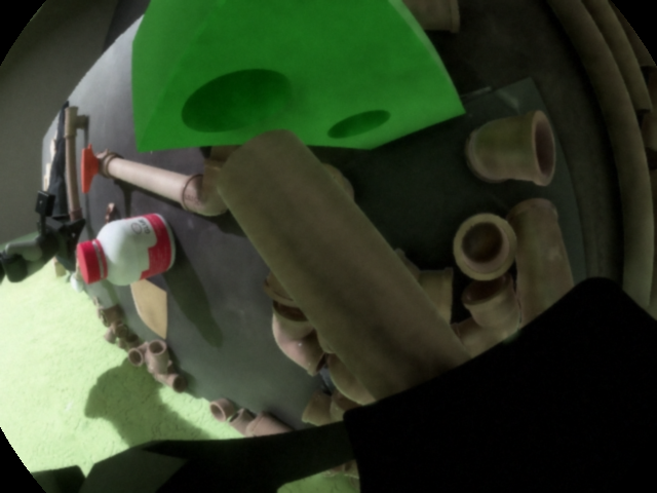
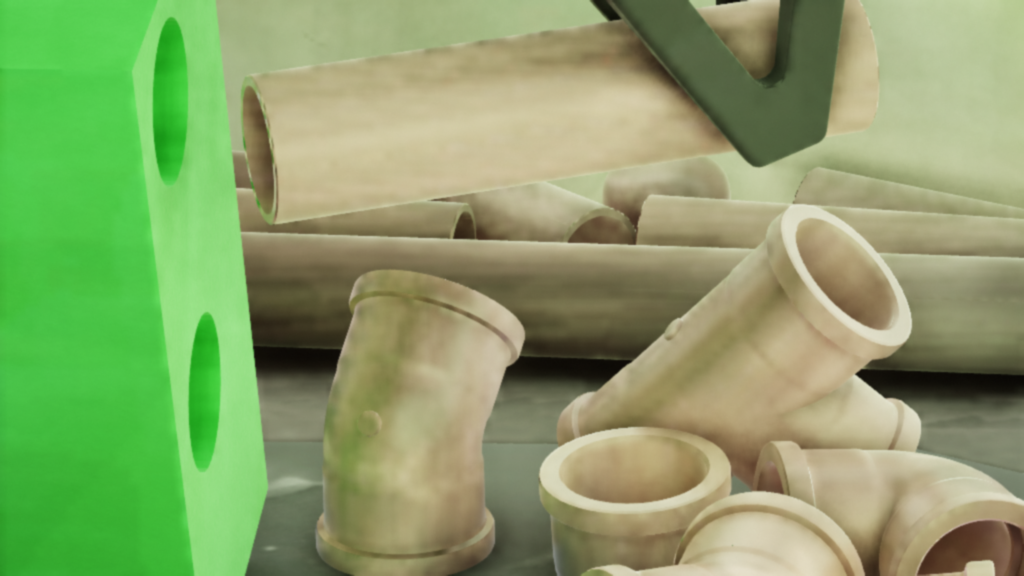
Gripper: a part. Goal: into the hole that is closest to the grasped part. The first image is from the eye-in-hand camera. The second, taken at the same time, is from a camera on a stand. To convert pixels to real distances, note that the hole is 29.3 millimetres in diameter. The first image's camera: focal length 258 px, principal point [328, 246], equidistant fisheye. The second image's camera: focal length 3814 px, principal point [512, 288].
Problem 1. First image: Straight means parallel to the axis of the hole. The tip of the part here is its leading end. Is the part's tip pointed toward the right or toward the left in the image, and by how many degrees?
Toward the left, 17.4°
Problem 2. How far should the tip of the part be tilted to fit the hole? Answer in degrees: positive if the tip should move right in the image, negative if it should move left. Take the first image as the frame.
+17.4°
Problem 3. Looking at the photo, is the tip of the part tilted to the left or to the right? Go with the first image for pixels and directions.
To the left.
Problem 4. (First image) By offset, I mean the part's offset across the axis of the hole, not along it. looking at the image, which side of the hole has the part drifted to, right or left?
right
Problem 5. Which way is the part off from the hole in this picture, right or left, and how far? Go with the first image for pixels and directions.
Right, 1.0 mm
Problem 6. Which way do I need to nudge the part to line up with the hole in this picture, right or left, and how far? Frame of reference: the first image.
Left, 1.0 mm
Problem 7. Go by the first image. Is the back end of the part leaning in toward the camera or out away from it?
toward
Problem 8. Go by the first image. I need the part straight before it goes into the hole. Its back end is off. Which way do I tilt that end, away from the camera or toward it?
Away from the camera.
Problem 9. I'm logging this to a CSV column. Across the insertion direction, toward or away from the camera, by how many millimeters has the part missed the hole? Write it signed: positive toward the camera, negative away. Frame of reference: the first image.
-8.0
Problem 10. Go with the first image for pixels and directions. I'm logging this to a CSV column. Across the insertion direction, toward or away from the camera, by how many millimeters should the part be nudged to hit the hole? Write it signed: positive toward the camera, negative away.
8.0
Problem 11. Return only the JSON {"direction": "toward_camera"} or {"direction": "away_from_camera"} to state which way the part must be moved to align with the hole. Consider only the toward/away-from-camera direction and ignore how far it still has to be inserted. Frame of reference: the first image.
{"direction": "toward_camera"}
